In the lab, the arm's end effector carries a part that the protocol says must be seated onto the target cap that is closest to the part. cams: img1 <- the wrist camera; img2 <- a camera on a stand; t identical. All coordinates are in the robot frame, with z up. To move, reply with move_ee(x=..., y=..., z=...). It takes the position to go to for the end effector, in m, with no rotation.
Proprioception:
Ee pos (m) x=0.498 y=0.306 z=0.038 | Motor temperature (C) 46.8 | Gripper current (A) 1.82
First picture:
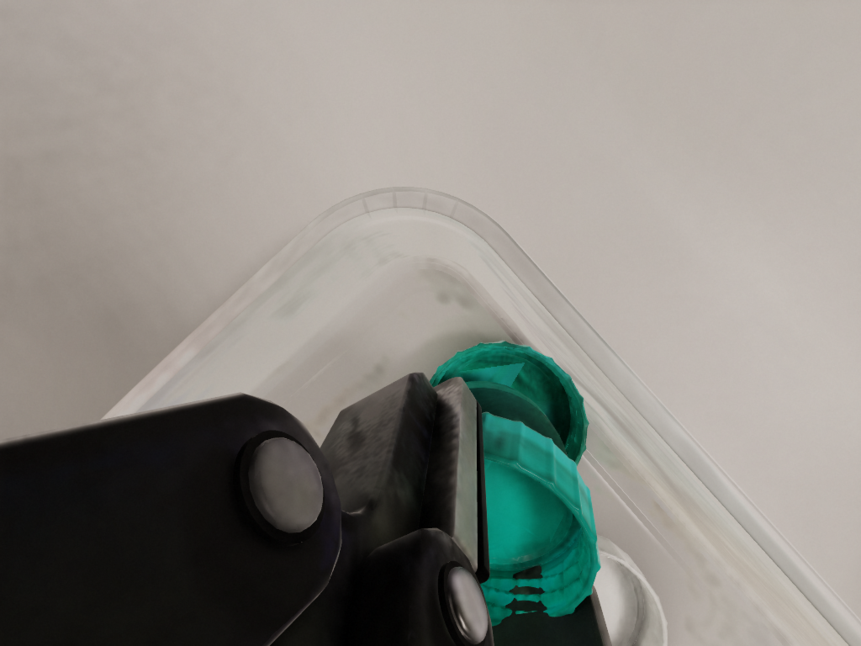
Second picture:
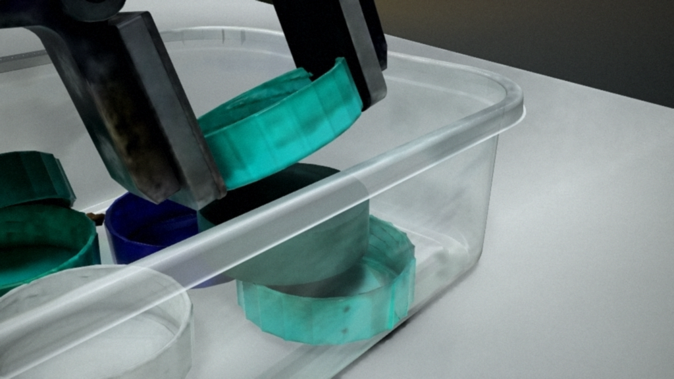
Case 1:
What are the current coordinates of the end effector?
x=0.498 y=0.306 z=0.038

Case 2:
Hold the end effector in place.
move_ee(x=0.498, y=0.306, z=0.038)

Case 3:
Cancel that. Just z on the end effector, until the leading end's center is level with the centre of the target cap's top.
move_ee(x=0.498, y=0.306, z=0.027)
